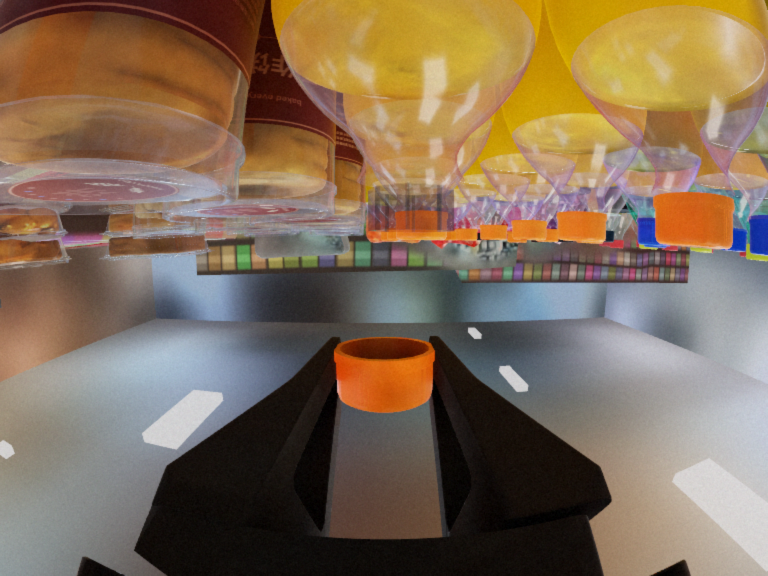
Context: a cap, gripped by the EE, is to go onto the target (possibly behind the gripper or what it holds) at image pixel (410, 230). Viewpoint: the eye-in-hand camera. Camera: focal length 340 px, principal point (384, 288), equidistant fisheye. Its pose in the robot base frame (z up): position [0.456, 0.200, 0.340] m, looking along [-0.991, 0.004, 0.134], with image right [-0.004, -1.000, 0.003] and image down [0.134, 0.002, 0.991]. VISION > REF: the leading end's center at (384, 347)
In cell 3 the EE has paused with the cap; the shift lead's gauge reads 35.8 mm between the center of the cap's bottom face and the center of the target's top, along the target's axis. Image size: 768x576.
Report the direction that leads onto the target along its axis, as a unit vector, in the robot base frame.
[0.00, 0.00, -1.00]

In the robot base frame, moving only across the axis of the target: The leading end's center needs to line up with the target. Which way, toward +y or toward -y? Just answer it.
-y

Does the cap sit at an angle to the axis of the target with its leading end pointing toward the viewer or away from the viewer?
Away

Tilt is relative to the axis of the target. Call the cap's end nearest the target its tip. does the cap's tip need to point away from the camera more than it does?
no

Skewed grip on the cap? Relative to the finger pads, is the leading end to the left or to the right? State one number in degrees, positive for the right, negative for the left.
0

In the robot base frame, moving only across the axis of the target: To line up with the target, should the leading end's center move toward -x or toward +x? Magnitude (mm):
Unclear from this view: somewhere between 13.0 mm -x and 3.0 mm +x. A closer look or another angle would help.

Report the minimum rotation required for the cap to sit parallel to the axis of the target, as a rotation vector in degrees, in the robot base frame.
[0, -4, 0]

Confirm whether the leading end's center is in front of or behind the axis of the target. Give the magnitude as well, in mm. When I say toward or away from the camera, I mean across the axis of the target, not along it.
Unclear from this view: probably between 10.0 mm in front and 15.0 mm behind. A closer look or another angle would help.

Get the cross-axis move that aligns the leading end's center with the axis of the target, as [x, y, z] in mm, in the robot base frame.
[-2.4, -8.1, 0.0]
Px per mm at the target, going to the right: 3.3
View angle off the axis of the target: 88°
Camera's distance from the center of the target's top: 10.4 cm
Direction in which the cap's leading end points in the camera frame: [-0.01, -1.00, -0.07]
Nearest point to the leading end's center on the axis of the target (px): (409, 344)
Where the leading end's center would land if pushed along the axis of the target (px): (384, 230)
